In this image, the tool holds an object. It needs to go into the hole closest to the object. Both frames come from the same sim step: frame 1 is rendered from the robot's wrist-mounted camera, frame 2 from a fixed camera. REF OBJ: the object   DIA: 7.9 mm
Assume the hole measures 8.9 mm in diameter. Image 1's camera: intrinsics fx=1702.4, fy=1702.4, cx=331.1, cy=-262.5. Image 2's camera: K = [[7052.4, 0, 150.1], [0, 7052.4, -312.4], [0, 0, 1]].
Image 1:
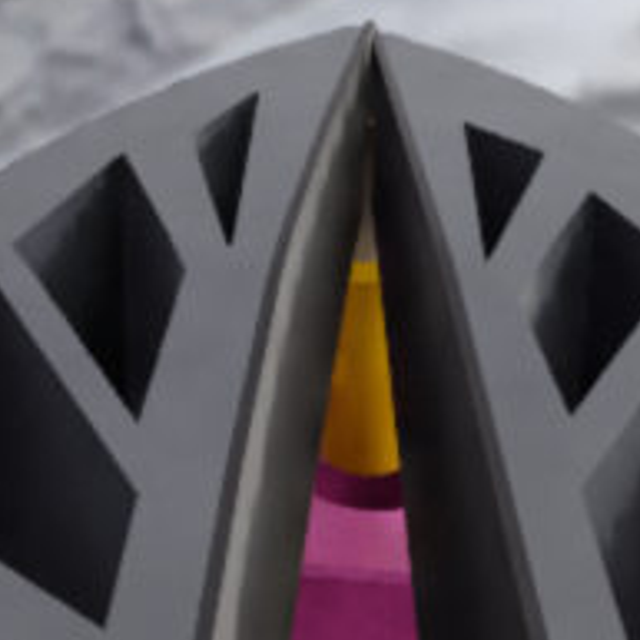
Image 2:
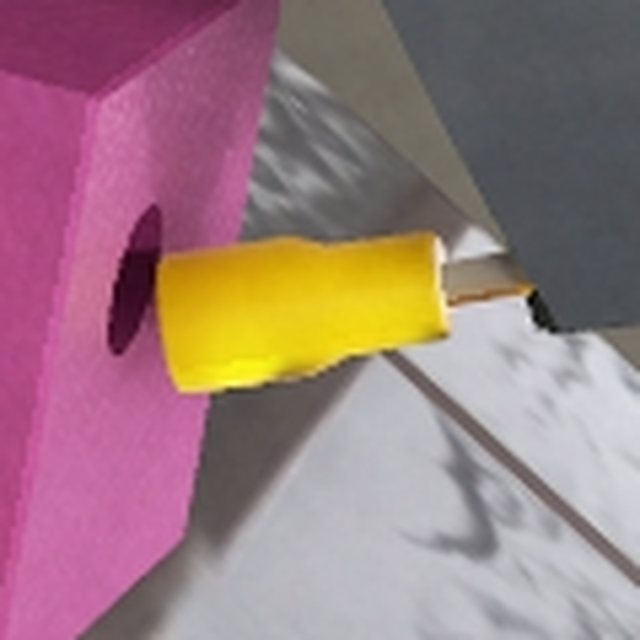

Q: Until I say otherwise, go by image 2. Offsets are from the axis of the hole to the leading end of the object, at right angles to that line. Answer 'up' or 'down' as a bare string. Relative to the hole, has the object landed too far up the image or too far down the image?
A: down
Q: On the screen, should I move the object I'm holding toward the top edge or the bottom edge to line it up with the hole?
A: top
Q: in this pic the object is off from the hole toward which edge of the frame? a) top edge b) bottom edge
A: b
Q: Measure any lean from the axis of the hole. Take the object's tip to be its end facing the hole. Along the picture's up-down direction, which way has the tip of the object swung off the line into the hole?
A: Downward
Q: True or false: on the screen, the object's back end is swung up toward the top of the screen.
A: True
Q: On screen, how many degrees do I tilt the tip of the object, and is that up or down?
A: 23°, up
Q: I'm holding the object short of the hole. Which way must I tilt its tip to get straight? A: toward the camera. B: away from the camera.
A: B
